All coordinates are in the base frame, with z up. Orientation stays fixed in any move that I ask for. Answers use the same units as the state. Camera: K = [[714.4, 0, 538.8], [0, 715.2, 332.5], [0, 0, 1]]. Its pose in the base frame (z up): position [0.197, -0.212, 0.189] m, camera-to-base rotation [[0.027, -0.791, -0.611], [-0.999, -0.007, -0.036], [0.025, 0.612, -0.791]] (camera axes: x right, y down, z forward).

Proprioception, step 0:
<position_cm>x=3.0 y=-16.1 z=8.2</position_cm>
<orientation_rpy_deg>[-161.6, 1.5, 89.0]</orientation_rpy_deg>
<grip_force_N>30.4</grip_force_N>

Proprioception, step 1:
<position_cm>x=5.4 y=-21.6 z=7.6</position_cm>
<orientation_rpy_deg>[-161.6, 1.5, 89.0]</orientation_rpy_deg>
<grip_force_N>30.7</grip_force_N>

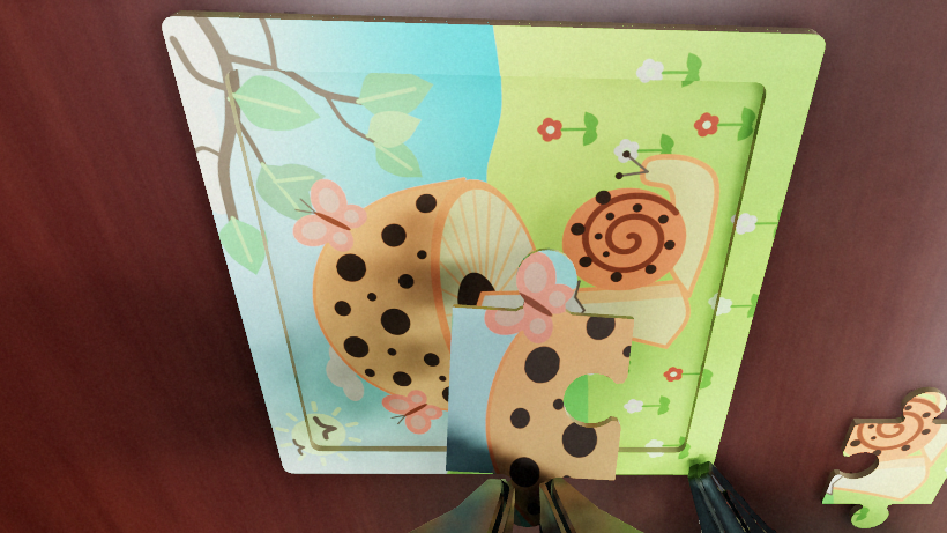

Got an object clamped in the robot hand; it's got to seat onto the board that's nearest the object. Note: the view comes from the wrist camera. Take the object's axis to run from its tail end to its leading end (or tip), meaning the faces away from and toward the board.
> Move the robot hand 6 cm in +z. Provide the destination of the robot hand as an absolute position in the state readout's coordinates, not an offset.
x=5.4 y=-21.6 z=13.6
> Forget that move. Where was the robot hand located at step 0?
x=3.0 y=-16.1 z=8.2
